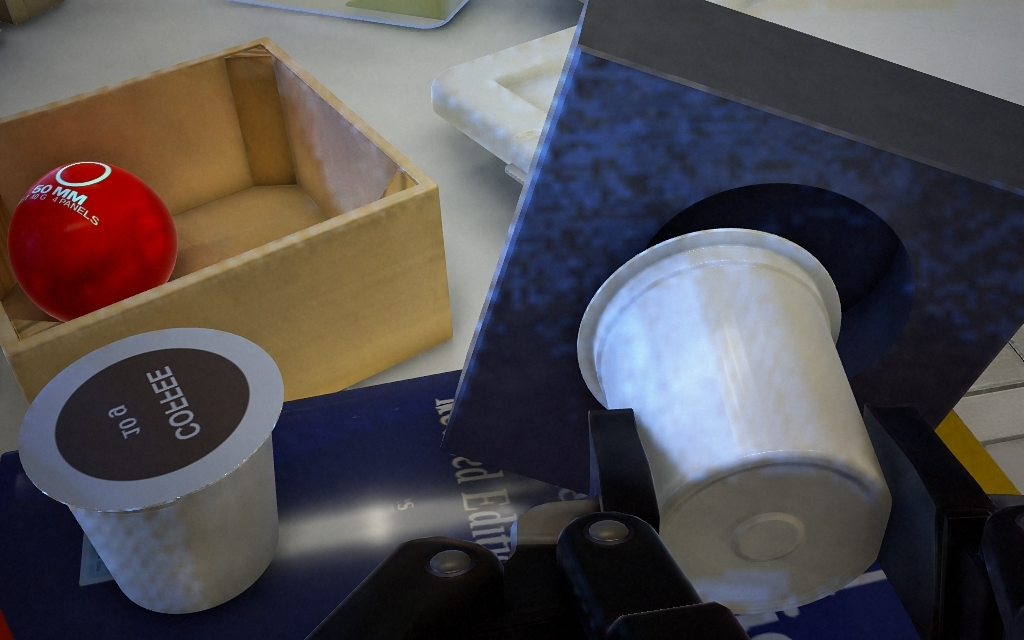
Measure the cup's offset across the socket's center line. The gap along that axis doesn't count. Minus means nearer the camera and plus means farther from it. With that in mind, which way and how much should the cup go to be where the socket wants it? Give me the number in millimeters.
-4.9 mm
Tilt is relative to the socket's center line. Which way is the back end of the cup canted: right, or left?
It's canted right.
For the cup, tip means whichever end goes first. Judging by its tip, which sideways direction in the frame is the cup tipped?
Left
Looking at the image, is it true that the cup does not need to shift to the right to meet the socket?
No
